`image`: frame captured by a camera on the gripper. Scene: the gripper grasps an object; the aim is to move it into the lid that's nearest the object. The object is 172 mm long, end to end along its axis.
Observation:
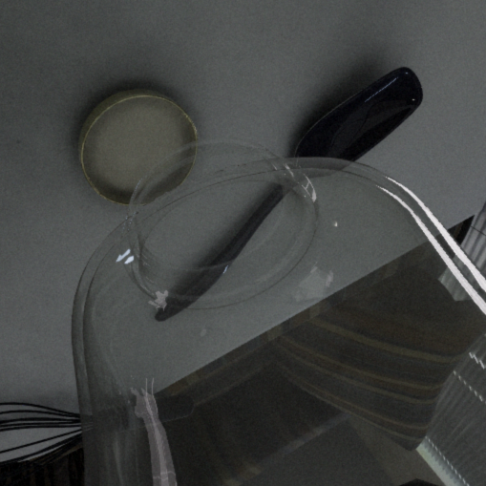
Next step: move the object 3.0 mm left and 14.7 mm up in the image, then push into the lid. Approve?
No. That move goes the wrong way. Swing the object's tail end 11° right, pivoting on its leading end. Shift the object 3.0 mm left and 14.7 mm down in the image. Then push it straight in.
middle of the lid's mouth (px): (143, 155)
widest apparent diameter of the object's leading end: 167 px
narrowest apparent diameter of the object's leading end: 129 px
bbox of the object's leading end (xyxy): [126, 135, 289, 271]
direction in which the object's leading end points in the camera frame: [-0.20, -0.61, 0.77]
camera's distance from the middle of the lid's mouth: 19.3 cm
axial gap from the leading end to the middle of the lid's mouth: 79.4 mm
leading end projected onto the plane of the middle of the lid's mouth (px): (146, 129)
